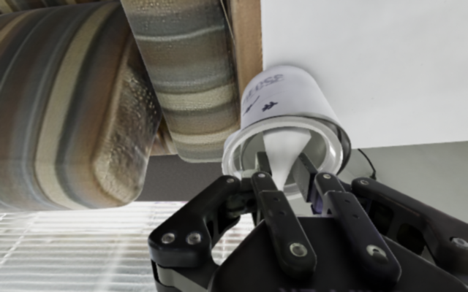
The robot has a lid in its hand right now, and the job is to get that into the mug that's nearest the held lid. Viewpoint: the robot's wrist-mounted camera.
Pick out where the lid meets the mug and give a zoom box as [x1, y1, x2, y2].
[160, 32, 420, 292]
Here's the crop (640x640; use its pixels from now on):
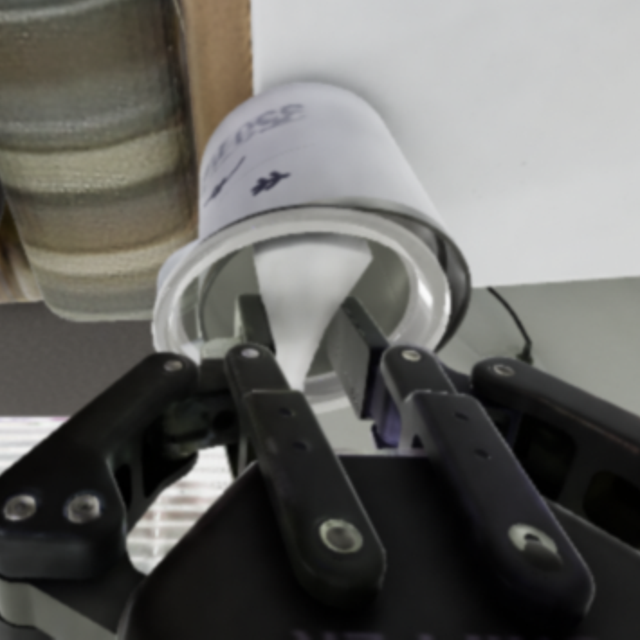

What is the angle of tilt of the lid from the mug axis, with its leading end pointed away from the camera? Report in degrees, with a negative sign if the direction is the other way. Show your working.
If it were straight, the lid would be seen about 45° from end-on
It's seen about 47° from end-on
Its tail end leans 47 - 45 = 2° farther from the camera, so its leading end points closer to the camera
=> -2

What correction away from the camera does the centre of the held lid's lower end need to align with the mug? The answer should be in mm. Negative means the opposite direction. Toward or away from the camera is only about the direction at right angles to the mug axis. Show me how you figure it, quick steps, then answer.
Leading end at [292, 310], mug at [330, 318]
Gap along the axis ≈ 2.0 mm
Pushed straight in, it lands at [291, 306]
Its miss has a component of 19.0 px closer to the camera
Scale that way ≈ 2.1 px/mm
Offset = 19.0 / 2.1 = 9.0 mm
=> 9.0

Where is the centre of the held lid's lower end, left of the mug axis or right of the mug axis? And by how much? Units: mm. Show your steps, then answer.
Leading end at [292, 310], mug at [330, 318]
Gap along the axis ≈ 2.0 mm
Pushed straight in, it lands at [291, 306]
Its miss has a component of 35.7 px left
Scale that way ≈ 3.09 px/mm
Offset = 35.7 / 3.09 = 11.6 mm
=> left, 11.6 mm

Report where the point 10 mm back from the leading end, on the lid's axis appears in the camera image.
[296, 333]

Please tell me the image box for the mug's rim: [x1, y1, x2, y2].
[203, 212, 466, 395]

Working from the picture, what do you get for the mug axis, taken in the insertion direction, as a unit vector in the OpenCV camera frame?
[0.03, -0.66, 0.75]

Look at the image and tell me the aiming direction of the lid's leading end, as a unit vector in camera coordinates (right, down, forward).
[0.02, -0.68, 0.73]

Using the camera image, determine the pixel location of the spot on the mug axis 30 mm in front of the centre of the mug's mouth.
[348, 391]

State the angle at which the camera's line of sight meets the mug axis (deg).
47°

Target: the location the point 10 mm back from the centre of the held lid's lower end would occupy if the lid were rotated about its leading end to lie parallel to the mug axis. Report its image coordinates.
[296, 332]
